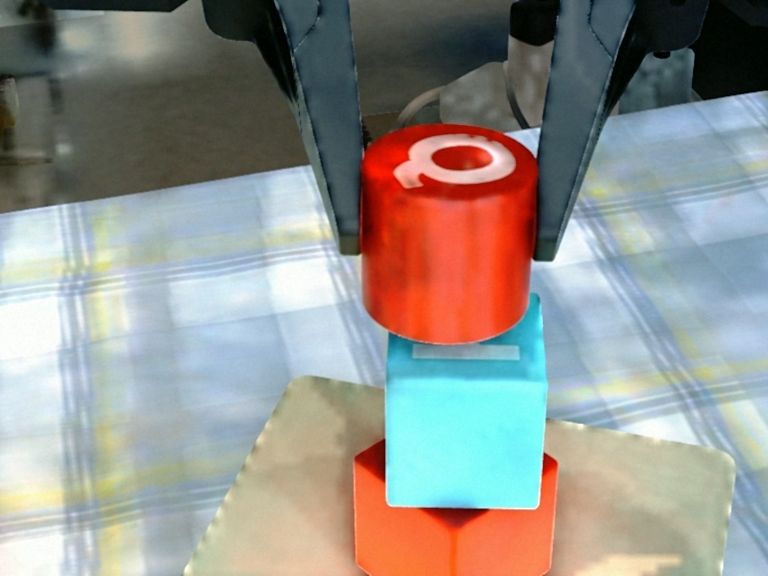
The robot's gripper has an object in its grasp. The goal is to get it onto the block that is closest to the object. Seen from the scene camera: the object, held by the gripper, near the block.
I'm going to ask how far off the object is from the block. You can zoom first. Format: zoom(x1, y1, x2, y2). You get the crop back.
zoom(280, 100, 600, 420)
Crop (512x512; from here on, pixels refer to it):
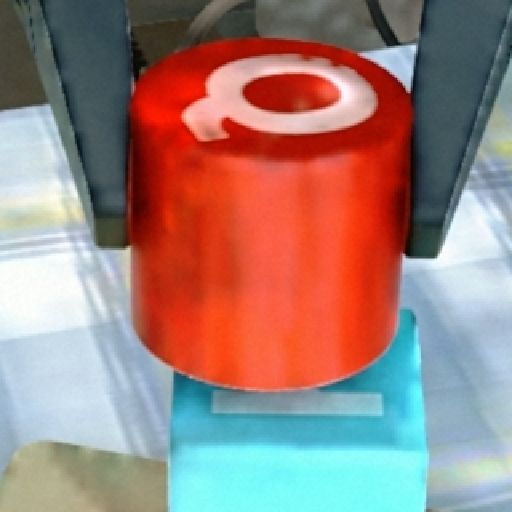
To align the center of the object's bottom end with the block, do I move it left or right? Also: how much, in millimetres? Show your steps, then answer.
Bottom at [263, 319], block at [297, 375]
Gap along the axis ≈ 8.0 mm
Pushed straight on, it lands at [262, 376]
Its miss has a component of 34.6 px left
Scale that way ≈ 8.64 px/mm
Offset = 34.6 / 8.64 = 4.0 mm
Final answer: right, 4.0 mm
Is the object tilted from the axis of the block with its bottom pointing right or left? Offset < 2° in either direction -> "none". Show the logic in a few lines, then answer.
Bottom at [263, 319]
20 mm back along its center line: [269, 164]
If it were straight, that would be at [266, 169]
The difference has a component of 2.8 px right
At about 9.17 px/mm, that's 2.8 / 9.17 = 0.3 mm
Its top leans asin(0.3 / 20) = 1° that way, so its bottom points left
Final answer: none
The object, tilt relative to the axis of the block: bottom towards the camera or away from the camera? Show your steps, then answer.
Bottom at [263, 319]
20 mm back along its center line: [269, 164]
If it were straight, that would be at [266, 169]
The difference has a component of 5.6 px away from the camera
At about 4.8 px/mm, that's 5.6 / 4.8 = 1.2 mm
Its top leans asin(1.2 / 20) = 3° that way, so its bottom points towards the camera
Final answer: towards
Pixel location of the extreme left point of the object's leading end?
[130, 314]
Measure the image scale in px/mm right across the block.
8.6
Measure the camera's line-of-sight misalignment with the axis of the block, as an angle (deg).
53°
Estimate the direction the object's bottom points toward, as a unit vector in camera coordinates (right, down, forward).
[-0.01, 0.85, 0.52]
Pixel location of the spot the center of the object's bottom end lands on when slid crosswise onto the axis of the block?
[298, 318]
